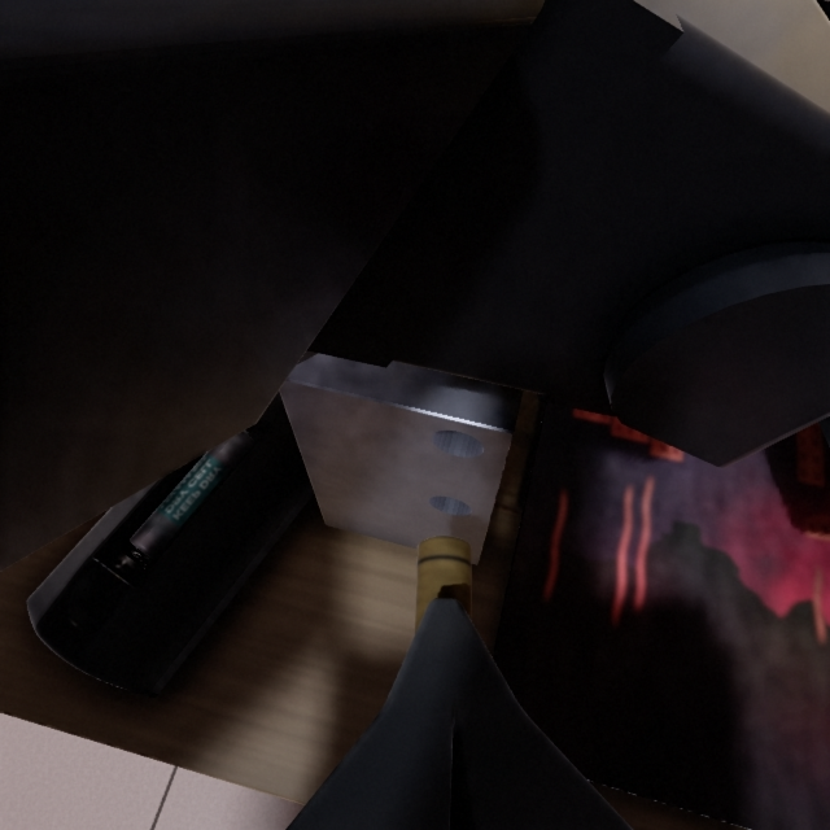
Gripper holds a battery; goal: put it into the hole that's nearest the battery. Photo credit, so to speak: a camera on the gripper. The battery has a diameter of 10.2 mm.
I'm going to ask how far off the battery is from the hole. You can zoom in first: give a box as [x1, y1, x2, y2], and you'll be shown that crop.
[330, 400, 570, 640]
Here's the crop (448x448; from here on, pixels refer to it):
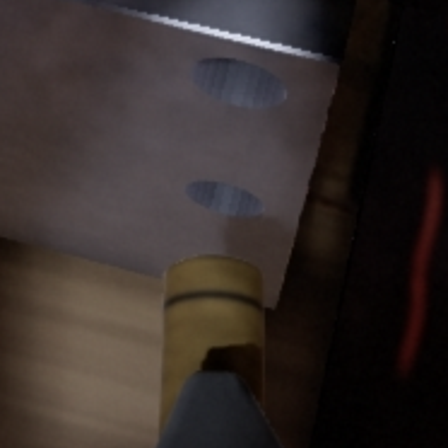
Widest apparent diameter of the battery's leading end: 97 px
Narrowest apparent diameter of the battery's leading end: 38 px
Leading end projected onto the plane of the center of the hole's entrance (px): (257, 93)
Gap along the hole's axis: 20.0 mm
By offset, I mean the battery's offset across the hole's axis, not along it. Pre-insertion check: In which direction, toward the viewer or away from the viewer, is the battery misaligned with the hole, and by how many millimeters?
Away from the viewer, 1.0 mm
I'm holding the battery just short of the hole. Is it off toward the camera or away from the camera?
It's off away from the camera.
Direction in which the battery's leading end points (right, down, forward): [0.03, -0.84, 0.54]
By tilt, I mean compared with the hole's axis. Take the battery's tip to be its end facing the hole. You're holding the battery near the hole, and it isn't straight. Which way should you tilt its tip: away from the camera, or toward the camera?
toward
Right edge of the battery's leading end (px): (261, 265)
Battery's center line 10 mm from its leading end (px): (212, 357)
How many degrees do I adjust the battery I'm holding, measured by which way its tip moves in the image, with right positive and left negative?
13°
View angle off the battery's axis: 67°
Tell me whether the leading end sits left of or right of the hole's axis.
Right
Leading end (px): (213, 262)
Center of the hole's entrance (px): (237, 83)
